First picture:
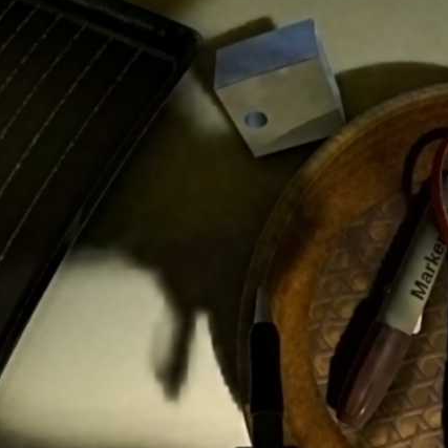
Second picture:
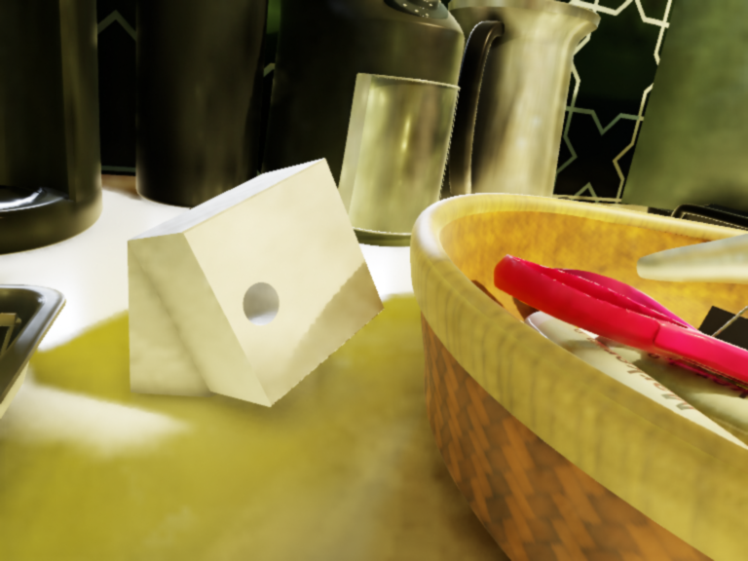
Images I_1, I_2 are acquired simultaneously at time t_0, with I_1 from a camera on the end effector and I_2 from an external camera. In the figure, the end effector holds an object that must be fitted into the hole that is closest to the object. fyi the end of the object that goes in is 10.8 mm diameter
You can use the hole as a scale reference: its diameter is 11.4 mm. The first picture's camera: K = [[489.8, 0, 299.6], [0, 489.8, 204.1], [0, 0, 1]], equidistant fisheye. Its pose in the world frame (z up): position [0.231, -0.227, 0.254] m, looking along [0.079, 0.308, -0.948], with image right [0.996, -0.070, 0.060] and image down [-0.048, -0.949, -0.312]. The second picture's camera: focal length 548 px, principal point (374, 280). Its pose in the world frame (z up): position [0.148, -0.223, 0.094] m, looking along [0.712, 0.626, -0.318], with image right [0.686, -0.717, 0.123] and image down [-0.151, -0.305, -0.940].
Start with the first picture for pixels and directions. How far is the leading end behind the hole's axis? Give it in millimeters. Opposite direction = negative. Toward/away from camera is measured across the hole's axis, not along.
-7.2

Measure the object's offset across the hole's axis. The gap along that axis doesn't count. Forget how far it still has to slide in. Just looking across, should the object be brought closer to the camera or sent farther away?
farther away

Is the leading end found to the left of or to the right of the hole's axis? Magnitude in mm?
0.4 mm right

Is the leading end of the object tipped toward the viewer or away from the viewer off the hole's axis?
Away

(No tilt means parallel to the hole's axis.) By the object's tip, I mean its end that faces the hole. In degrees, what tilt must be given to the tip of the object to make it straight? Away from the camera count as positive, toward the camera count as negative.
-3.7°

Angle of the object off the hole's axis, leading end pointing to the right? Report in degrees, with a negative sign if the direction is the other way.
+0.9

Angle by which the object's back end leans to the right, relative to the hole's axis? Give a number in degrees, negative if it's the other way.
-0.9
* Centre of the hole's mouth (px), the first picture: (256, 120)
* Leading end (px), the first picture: (262, 287)
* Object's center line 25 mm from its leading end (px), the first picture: (264, 350)
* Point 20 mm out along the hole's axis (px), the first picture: (256, 149)
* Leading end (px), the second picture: (639, 267)
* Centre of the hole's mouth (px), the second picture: (261, 303)
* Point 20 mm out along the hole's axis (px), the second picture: (309, 305)
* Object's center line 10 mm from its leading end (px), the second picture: (720, 261)
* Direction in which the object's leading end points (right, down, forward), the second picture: [-0.69, 0.07, 0.72]
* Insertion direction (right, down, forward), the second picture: [-0.71, 0.01, 0.70]
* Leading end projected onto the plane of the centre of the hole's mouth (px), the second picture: (259, 276)
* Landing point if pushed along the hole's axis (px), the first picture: (256, 109)

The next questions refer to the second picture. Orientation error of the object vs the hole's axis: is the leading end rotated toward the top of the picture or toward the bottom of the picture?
Down

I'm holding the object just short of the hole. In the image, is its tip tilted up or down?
Down

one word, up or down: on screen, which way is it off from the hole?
up
